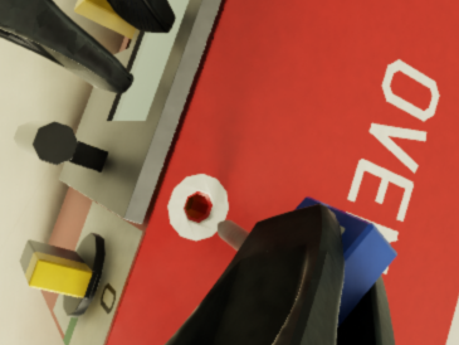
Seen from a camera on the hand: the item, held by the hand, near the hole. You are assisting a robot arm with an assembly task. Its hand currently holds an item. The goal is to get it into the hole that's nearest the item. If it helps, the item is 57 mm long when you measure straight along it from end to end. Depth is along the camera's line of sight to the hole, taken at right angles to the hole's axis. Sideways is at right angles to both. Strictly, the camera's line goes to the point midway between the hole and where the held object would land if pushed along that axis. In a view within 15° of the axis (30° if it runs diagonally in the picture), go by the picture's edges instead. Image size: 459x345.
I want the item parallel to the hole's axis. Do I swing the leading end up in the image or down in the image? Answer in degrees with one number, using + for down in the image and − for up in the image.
7

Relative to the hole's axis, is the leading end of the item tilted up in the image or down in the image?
up

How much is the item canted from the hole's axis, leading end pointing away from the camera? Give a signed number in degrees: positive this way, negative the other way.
2

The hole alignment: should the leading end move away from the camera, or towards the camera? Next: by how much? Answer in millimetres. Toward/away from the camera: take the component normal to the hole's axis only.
7 mm towards

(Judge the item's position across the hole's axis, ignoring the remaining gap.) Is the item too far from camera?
Yes

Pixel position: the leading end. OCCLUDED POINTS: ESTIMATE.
[220, 224]

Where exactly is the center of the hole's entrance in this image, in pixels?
[199, 207]

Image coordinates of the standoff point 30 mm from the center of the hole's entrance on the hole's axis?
[249, 225]

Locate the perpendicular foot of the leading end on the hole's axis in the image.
[203, 208]

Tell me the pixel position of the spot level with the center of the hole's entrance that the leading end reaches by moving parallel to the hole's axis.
[215, 222]
